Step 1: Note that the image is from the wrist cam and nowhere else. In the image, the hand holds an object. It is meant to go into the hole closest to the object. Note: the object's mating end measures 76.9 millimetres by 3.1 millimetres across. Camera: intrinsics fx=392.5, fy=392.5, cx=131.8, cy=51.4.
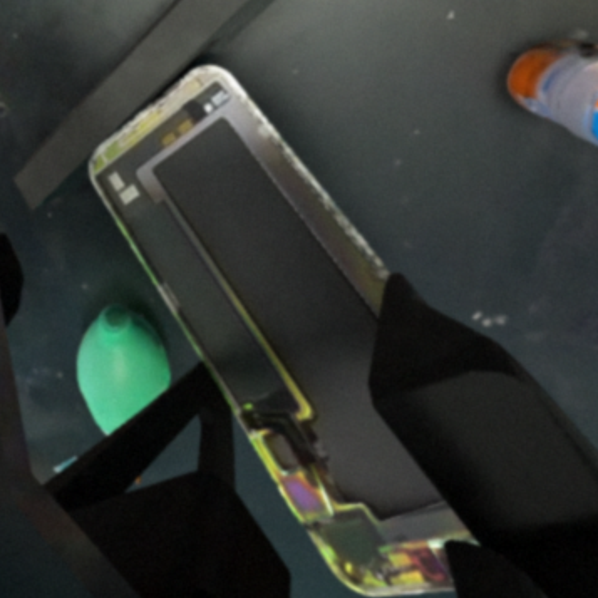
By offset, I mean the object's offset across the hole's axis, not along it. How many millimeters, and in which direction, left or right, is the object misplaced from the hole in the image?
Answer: 5.3 mm, left
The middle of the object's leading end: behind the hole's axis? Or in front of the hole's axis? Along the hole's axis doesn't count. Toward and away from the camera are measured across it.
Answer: in front
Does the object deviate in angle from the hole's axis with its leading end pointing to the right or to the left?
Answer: right
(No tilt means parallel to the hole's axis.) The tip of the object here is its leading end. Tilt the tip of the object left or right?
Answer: Left
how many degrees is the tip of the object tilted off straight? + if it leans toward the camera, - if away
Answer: +3°
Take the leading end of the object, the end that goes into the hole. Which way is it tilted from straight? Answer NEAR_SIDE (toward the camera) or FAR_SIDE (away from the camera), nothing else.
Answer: NEAR_SIDE
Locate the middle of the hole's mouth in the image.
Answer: (151, 103)
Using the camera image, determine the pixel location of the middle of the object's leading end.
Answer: (141, 110)
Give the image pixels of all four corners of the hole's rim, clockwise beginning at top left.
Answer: (90, 159), (215, 37), (221, 38), (99, 156)
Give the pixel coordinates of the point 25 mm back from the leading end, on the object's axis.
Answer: (177, 164)
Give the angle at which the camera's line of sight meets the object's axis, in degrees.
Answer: 81
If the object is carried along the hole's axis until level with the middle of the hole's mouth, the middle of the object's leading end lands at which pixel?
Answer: (138, 106)
